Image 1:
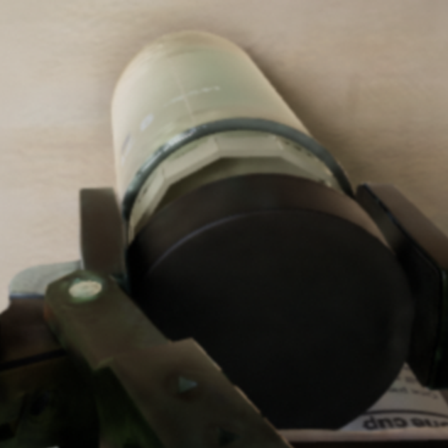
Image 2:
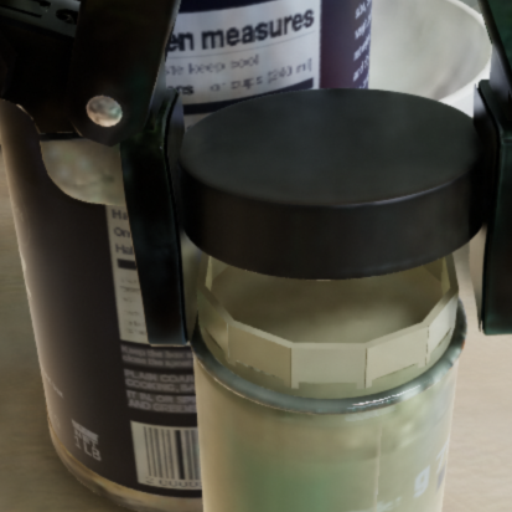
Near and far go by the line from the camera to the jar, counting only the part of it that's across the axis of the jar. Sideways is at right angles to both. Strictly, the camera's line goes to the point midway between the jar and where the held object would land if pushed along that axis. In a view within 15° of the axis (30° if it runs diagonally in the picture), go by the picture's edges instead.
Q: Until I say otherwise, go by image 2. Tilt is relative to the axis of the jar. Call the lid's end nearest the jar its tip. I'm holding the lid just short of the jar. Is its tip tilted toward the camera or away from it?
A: Toward the camera.
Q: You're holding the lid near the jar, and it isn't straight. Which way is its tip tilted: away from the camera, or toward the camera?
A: toward
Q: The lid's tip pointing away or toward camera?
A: toward
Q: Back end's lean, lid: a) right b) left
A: b
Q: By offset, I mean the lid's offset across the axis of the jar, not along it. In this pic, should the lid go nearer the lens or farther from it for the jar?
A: Nearer
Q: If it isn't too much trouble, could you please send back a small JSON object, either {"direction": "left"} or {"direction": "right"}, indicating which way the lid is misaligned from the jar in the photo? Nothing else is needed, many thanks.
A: {"direction": "right"}
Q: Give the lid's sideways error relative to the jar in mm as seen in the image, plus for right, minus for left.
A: +1 mm
